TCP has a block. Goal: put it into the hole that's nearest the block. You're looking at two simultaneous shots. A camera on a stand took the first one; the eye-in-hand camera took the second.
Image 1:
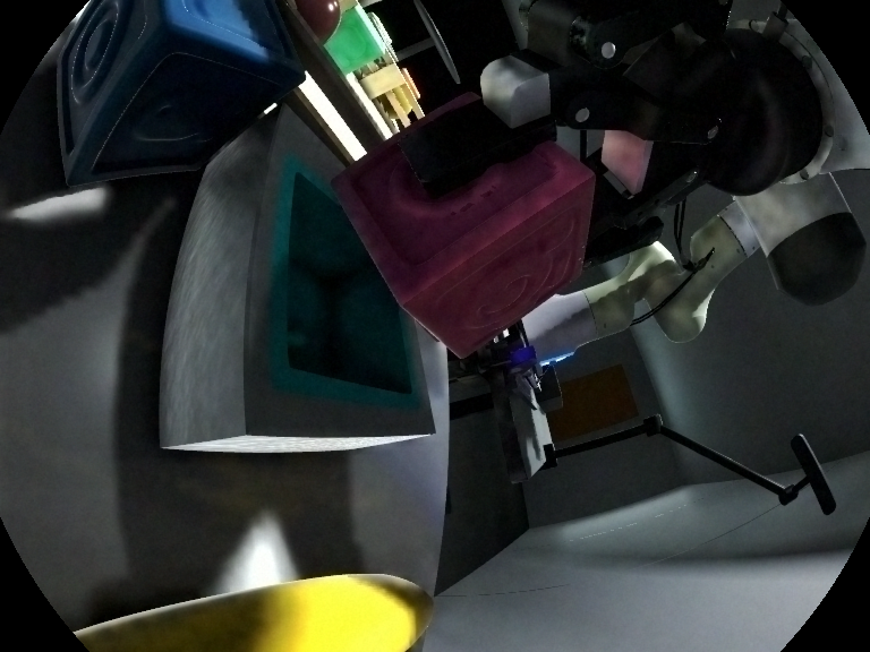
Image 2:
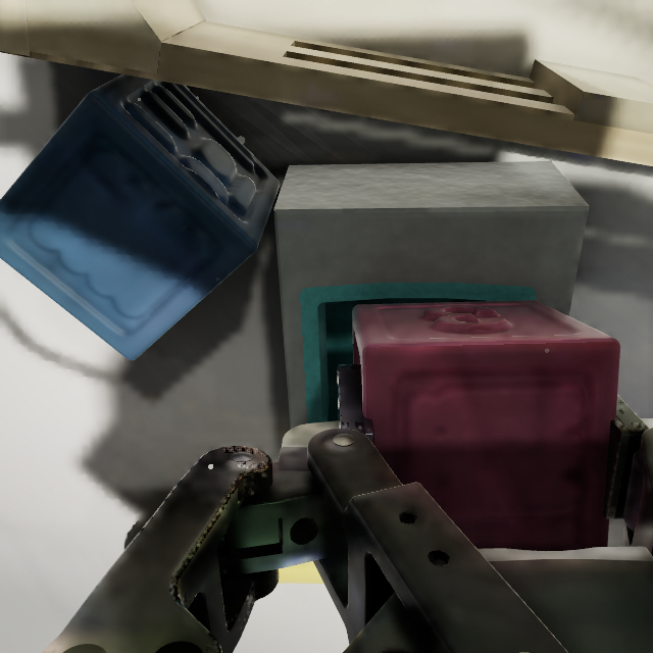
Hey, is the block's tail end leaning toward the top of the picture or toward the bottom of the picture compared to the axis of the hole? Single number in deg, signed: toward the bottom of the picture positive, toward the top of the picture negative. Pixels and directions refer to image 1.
-14
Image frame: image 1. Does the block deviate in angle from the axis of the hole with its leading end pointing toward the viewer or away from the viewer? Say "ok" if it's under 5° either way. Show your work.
If it were straight, the block would be seen about 70° from end-on
It's seen about 85° from end-on
Its tail end leans 85 - 70 = 15° away from the viewer, so its leading end points toward the viewer
=> toward
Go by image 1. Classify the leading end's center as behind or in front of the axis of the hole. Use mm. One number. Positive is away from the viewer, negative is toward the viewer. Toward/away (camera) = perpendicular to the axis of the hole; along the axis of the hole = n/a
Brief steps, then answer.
Image 1: leading end at [397, 275], hole at [355, 289]
Image 2: leading end at [444, 391], hole at [412, 381]
Let g be the gap along the axis, d the offset away from image 1's camera, and s the offset downward in image 1
s ≈ 1.0 mm
In image 1 it looks 13.6 mm out along the axis: 0.89 g + 0.46 d = 13.6
In image 2 it looks 8.7 mm across the axis (right is positive): 0.89 d + 0.45 s = 8.7
Solving: g = 10.5 mm, d = 9.3 mm
=> 9.3
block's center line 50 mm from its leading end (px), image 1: [525, 188]
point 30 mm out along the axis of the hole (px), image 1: [448, 251]
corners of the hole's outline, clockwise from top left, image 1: [296, 166], [389, 253], [413, 395], [288, 367]
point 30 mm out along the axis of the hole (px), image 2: [419, 446]
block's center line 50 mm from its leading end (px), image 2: [486, 458]
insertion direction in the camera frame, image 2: [0.05, -0.51, 0.86]
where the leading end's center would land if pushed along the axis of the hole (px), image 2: [440, 370]
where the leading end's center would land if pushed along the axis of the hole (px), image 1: [368, 287]
